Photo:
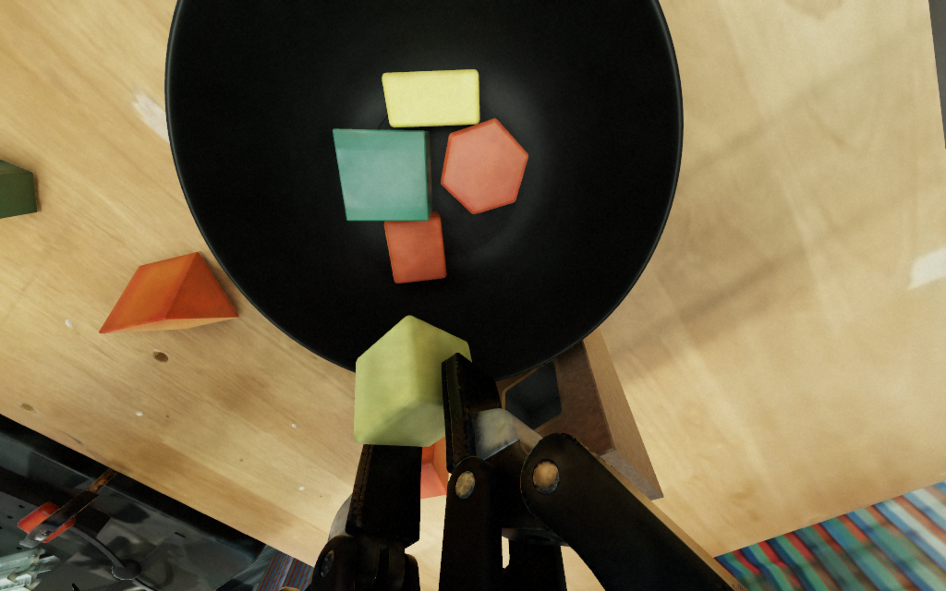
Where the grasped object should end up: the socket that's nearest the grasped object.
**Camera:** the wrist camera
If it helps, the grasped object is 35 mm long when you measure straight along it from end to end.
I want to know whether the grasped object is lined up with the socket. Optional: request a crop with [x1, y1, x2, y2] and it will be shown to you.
[330, 221, 700, 591]
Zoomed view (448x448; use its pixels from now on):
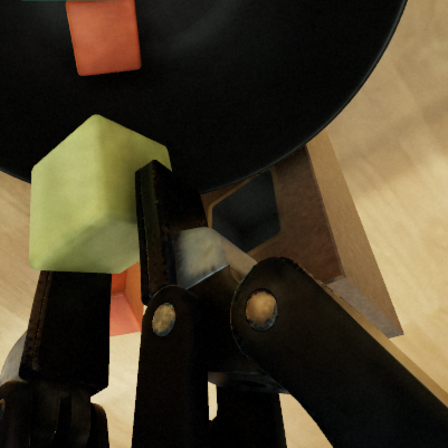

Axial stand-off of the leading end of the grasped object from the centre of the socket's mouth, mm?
35.3 mm

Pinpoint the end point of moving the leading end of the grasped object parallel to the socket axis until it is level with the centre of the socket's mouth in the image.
[213, 263]

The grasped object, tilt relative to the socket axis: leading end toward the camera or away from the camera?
away

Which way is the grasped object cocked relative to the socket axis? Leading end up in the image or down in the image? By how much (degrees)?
up, 14°

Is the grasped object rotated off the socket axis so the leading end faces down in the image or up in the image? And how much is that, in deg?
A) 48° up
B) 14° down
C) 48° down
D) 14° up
D

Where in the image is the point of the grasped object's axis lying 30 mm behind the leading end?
[73, 190]

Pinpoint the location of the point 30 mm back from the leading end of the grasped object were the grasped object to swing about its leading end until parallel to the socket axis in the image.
[75, 152]

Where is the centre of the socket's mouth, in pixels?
[242, 217]

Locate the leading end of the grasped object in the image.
[144, 208]
